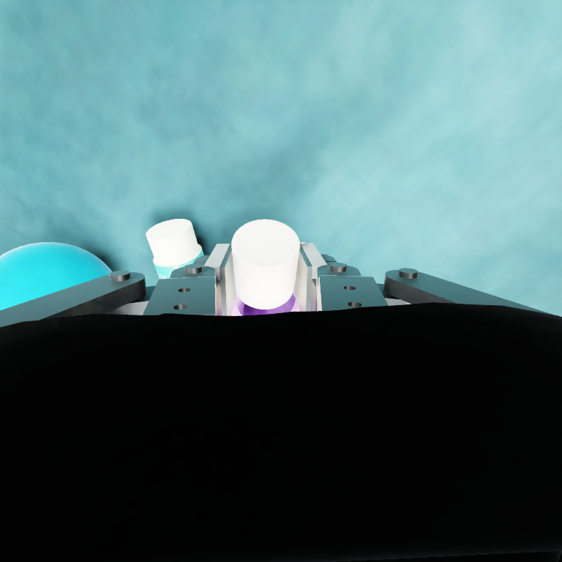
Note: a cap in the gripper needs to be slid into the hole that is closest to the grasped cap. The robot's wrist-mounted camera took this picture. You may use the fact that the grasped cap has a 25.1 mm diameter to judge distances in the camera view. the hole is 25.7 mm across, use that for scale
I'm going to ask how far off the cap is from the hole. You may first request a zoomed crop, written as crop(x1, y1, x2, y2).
crop(210, 230, 340, 360)
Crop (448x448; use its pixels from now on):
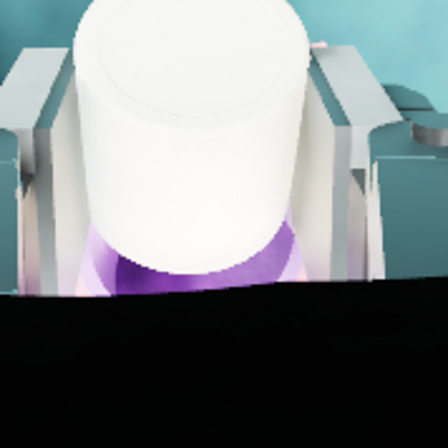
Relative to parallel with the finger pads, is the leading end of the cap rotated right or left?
left
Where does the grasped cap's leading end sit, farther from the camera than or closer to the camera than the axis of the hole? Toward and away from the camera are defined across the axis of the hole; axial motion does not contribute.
farther
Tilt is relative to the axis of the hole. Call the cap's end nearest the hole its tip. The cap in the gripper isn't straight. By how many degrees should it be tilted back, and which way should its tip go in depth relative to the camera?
8°, tip away from the camera
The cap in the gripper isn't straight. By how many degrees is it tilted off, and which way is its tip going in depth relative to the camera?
8°, tip toward the camera
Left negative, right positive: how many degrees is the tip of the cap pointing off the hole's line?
-13°
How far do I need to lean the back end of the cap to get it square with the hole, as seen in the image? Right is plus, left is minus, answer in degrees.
-13°
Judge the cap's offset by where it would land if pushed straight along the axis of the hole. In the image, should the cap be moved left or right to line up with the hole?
Left
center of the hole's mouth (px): (191, 229)
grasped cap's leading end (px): (187, 188)
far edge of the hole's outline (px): (159, 144)
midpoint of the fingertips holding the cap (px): (191, 147)
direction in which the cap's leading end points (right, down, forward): [-0.06, 0.60, 0.80]
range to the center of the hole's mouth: 15.5 cm
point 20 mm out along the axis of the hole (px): (164, 160)
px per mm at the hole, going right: 8.0
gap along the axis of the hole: 4.1 mm
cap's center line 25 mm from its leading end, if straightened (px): (151, 89)
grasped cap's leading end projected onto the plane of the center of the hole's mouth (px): (192, 201)
